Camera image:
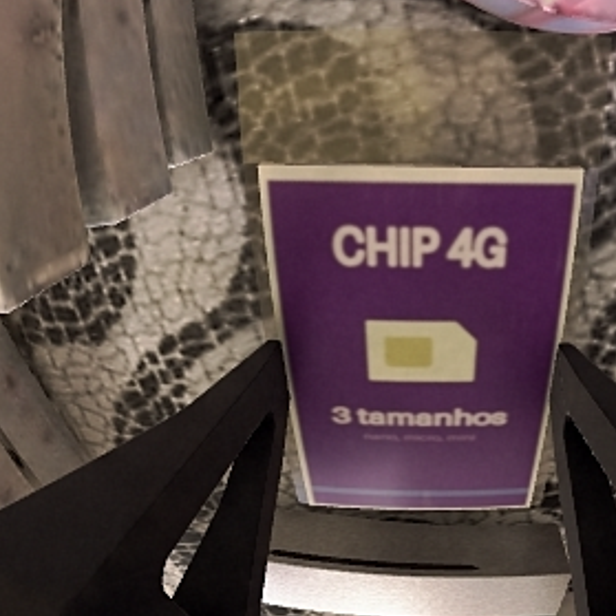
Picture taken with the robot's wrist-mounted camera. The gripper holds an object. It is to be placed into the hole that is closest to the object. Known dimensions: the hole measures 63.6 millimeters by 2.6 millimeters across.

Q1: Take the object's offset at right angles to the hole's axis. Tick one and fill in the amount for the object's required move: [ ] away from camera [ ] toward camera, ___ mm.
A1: Away from camera, 3 mm

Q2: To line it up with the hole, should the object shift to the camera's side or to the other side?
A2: the other side
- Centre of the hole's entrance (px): (372, 563)

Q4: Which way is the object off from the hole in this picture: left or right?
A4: right

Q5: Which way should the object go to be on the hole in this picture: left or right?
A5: left
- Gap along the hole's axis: 30 mm

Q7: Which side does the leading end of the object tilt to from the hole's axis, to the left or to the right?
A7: Right

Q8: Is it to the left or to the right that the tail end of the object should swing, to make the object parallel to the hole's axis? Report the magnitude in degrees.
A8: 3.4 degrees right
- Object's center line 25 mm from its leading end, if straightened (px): (425, 434)
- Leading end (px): (419, 507)

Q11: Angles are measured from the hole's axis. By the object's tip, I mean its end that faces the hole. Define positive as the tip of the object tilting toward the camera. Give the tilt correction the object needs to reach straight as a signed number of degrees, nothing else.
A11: 8.0
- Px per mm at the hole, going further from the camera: 2.5
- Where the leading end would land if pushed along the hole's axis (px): (413, 574)
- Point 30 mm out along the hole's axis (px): (373, 496)
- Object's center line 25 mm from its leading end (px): (419, 444)
